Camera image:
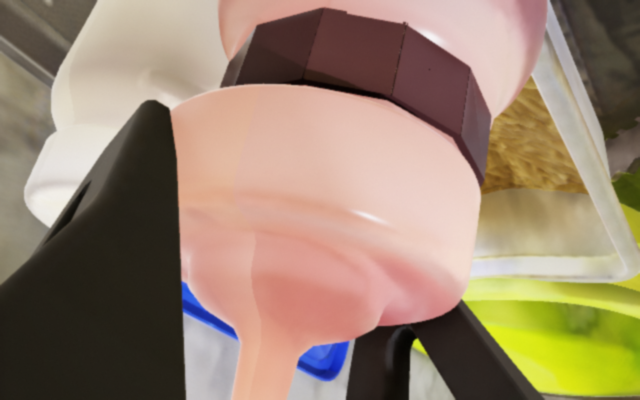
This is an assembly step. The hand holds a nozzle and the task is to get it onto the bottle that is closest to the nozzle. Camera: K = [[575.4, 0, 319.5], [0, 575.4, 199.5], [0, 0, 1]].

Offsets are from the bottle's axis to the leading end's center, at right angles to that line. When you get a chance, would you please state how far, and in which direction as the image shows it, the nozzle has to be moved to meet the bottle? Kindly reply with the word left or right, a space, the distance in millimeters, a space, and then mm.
right 4.2 mm

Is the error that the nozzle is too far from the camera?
No
